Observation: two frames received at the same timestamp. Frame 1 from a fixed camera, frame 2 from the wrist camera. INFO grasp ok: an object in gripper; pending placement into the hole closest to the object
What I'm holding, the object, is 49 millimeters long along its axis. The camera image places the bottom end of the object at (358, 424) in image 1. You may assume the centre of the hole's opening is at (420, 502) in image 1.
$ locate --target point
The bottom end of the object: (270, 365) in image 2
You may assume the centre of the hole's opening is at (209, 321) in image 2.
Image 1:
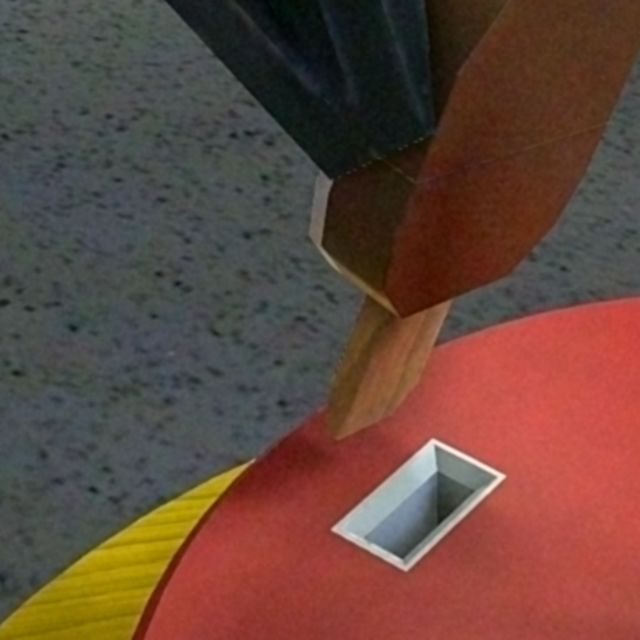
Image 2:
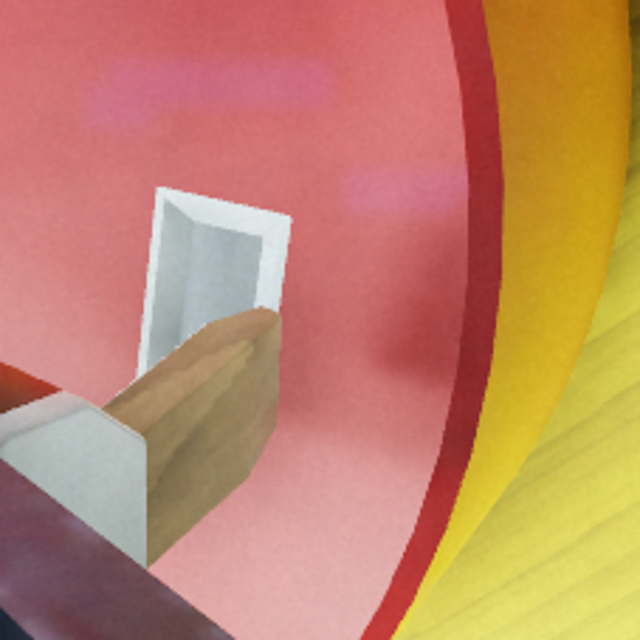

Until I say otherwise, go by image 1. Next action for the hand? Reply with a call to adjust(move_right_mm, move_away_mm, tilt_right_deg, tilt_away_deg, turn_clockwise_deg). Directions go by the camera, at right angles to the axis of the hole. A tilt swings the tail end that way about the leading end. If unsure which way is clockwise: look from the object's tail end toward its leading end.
adjust(5.0, -3.2, -20, -5, -3)

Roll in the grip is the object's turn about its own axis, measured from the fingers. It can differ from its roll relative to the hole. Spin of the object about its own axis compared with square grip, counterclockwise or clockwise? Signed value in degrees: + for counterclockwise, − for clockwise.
-2
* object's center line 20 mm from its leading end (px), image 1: (437, 230)
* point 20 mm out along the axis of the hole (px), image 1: (418, 318)
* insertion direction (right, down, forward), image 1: [-0.03, 0.80, 0.60]
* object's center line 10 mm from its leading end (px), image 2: (157, 461)
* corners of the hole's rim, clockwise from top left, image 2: (172, 208), (270, 231), (244, 431), (150, 407)
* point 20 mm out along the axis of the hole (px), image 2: (51, 432)
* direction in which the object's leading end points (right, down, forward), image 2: [0.58, -0.52, 0.62]
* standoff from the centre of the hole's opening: 6.2 mm
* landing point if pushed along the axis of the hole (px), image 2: (309, 334)
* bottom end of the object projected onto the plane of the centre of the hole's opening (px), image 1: (360, 477)

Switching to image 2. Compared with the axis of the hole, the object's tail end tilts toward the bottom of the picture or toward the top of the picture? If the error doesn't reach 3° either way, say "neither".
down

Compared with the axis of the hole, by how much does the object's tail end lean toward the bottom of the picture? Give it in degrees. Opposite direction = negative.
14
